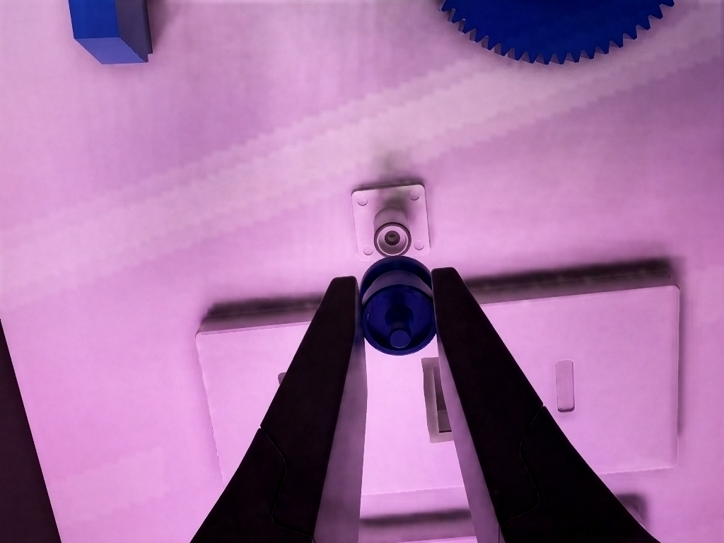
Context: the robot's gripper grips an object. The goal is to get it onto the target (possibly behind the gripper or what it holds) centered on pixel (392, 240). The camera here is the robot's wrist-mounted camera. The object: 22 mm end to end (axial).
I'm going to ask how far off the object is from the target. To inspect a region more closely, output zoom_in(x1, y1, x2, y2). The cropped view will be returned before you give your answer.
zoom_in(320, 180, 480, 340)
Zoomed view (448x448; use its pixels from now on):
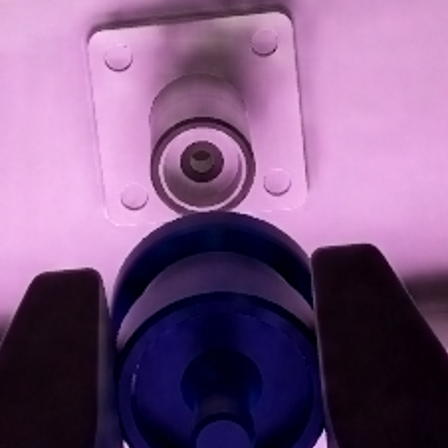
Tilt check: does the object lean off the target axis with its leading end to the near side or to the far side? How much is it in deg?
near side, 1.3°
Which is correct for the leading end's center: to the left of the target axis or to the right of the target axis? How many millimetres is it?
right, 0.2 mm
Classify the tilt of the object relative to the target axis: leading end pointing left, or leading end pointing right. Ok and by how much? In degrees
right, 0.8°
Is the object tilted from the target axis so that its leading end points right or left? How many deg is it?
right, 0.8°
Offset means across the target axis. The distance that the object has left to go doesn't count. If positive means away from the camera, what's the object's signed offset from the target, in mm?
+2.1 mm
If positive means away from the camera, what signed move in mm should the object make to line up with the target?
-2.1 mm
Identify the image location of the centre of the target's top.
(202, 170)
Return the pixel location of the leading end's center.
(217, 308)
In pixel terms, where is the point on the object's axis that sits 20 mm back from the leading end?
(223, 428)
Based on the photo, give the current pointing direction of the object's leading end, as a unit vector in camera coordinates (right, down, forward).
[0.02, -0.34, 0.94]
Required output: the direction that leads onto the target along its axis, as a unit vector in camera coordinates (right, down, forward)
[0.01, -0.32, 0.95]
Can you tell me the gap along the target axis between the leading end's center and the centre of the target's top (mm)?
26.6 mm
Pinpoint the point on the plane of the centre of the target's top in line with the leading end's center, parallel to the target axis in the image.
(207, 195)
